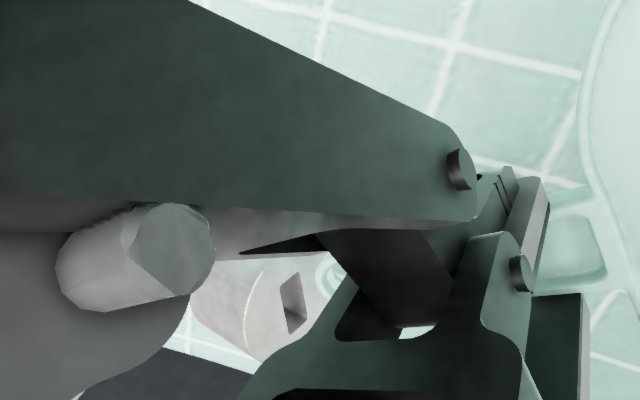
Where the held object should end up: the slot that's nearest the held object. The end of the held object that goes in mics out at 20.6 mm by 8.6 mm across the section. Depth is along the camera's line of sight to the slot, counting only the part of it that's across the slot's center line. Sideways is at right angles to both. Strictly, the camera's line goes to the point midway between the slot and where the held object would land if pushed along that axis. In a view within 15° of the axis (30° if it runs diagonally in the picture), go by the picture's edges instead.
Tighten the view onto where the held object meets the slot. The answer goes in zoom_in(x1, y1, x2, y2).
zoom_in(210, 120, 420, 330)
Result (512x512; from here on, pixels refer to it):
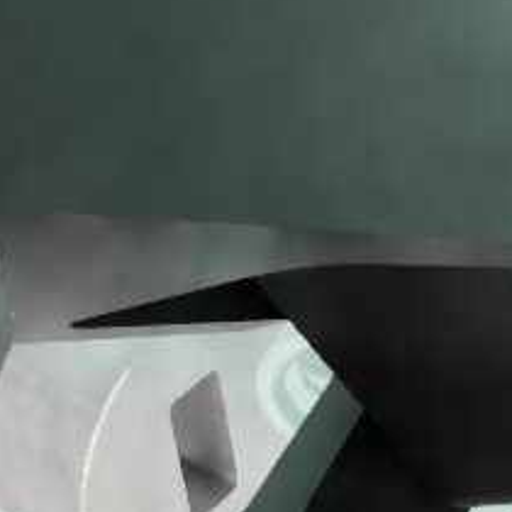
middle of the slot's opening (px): (205, 447)
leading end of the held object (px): (273, 393)
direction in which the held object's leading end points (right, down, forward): [-0.75, 0.24, 0.61]
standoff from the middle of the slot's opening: 12.1 mm
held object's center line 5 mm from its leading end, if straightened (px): (302, 405)
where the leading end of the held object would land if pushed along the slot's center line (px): (208, 365)
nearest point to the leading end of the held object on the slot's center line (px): (269, 479)
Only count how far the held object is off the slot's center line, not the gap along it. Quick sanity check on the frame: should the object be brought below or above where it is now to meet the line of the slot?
Below
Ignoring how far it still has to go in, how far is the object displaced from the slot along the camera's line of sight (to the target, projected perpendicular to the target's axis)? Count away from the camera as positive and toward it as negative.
-7.0 mm
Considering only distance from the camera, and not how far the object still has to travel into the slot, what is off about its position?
It is too close to the camera
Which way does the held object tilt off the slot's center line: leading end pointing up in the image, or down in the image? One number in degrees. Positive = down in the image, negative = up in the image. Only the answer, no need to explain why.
+24
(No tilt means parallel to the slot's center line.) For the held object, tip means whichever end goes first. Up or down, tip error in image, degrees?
Down 24°
